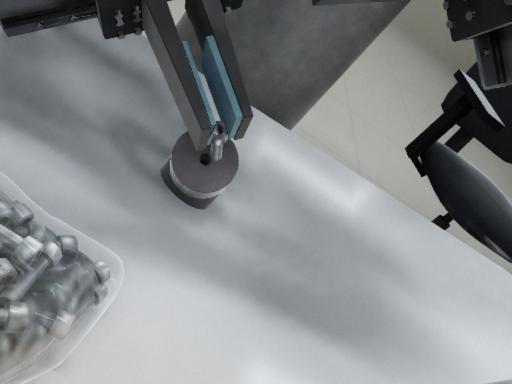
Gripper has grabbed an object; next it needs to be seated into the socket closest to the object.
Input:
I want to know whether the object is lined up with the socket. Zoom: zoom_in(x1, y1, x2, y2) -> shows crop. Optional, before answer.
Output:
zoom_in(150, 90, 250, 190)
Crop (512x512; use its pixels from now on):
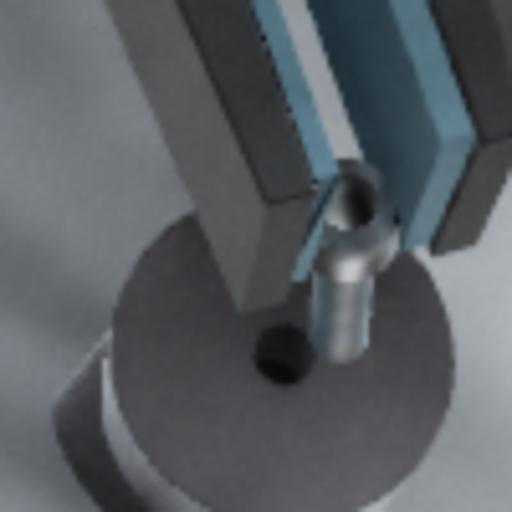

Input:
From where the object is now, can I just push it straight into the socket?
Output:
No. Tilt the object's tail end 5.4 degrees right and 14.0 degrees down in the image, pivoting on its leading end. Shift the object 3.7 mm left and 1.6 mm up in the image. Then guide it straight in.

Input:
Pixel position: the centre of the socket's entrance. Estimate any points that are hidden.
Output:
(284, 354)

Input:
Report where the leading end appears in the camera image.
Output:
(338, 339)

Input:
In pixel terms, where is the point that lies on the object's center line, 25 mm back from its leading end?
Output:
(347, 207)

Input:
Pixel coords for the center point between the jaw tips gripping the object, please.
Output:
(374, 216)

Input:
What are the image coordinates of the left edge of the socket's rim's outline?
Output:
(253, 353)

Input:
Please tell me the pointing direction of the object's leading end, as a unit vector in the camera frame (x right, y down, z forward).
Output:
[-0.10, 0.40, 0.91]

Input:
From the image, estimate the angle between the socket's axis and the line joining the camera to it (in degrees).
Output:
14.5 degrees

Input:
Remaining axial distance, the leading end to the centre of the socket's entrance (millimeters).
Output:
Can't tell exactly when looking along the axis: probably 7 to 36 mm. A look from the side would settle it.

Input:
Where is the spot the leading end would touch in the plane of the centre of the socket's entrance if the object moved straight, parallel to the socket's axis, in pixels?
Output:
(320, 371)

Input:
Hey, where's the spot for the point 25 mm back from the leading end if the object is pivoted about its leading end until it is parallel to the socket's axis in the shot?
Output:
(374, 273)
